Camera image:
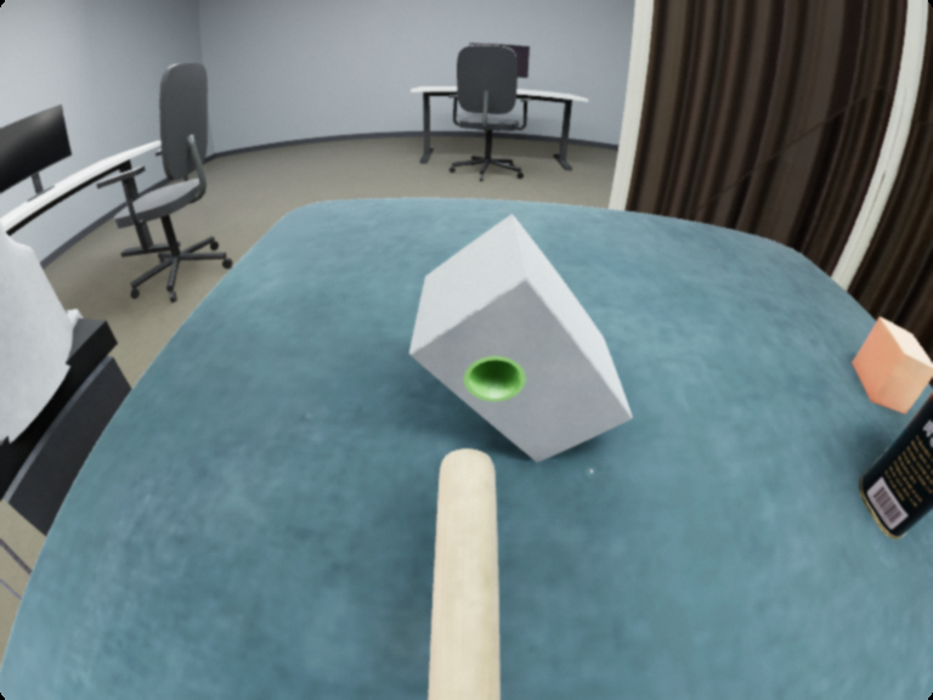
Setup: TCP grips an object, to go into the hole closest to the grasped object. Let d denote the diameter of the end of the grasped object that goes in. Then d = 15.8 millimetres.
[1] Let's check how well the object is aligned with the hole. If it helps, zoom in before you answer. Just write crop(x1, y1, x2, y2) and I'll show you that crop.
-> crop(260, 290, 640, 670)
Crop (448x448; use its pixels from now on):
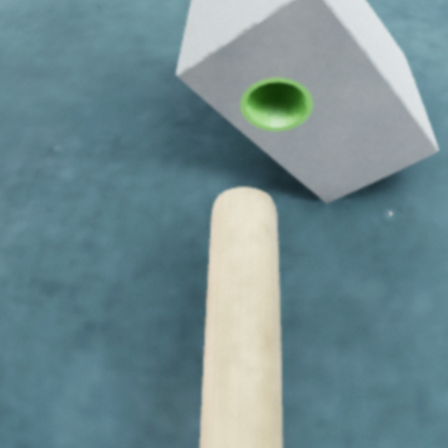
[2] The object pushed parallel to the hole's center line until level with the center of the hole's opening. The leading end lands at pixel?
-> [246, 101]
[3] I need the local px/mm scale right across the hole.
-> 3.4
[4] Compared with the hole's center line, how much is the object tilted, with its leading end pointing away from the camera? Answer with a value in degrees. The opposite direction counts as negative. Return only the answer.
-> 1
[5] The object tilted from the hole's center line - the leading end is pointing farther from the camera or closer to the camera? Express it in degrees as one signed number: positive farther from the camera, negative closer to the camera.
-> 1
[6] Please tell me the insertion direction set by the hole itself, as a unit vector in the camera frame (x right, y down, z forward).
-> [0.02, -0.64, 0.77]
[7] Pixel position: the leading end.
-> [244, 199]
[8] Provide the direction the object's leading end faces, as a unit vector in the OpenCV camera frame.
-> [0.02, -0.62, 0.78]
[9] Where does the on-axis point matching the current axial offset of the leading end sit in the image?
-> [280, 203]
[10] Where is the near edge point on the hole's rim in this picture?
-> [277, 82]
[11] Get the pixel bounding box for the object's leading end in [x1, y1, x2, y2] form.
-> [216, 182, 273, 215]
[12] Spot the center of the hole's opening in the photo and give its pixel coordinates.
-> [276, 105]
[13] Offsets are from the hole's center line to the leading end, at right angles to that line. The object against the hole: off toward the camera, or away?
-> toward the camera
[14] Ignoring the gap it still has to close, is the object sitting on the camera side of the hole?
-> Yes
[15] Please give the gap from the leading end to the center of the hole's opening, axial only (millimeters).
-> 34.8 mm
